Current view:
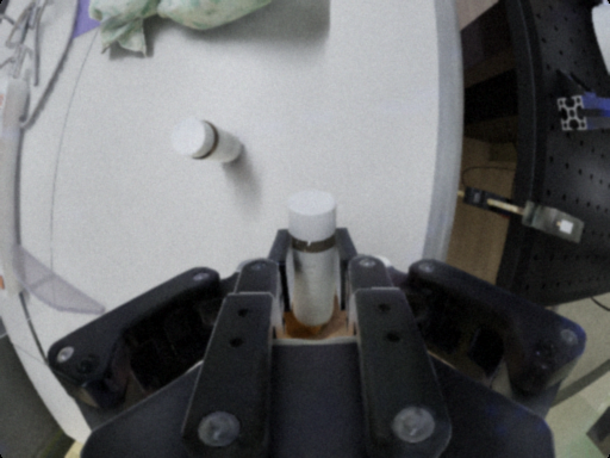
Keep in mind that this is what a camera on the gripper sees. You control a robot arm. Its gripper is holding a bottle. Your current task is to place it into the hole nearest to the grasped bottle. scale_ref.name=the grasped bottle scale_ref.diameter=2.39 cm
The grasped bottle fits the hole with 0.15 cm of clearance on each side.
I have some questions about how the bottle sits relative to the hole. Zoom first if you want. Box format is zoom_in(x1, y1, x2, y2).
zoom_in(210, 140, 440, 370)
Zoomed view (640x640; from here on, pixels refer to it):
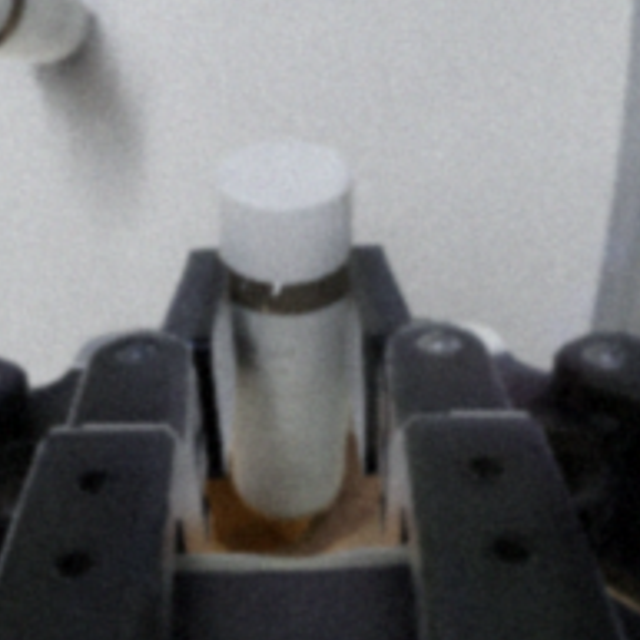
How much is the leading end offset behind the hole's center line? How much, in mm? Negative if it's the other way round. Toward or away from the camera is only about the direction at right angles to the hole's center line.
4
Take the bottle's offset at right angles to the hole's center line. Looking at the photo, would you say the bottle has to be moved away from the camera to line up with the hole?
No
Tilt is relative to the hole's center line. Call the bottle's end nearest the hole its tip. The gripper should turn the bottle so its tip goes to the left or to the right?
So the tip goes to the left.
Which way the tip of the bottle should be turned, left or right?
It should be turned to the left.
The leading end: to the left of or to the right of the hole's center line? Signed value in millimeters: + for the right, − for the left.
7
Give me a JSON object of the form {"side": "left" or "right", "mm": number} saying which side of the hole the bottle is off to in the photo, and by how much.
{"side": "right", "mm": 7}
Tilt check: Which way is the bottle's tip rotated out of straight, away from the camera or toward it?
The tip is rotated 4° toward the camera.
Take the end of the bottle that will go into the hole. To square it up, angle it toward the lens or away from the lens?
Away from the lens
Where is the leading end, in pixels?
(288, 480)
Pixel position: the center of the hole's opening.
(253, 499)
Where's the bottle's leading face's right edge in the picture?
(340, 480)
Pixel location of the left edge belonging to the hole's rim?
(192, 496)
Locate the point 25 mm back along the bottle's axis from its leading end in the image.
(287, 406)
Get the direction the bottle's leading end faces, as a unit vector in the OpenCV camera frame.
[0.03, 0.81, 0.59]
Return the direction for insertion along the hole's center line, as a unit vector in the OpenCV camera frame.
[-0.01, 0.77, 0.64]
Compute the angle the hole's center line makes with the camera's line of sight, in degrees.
30 degrees
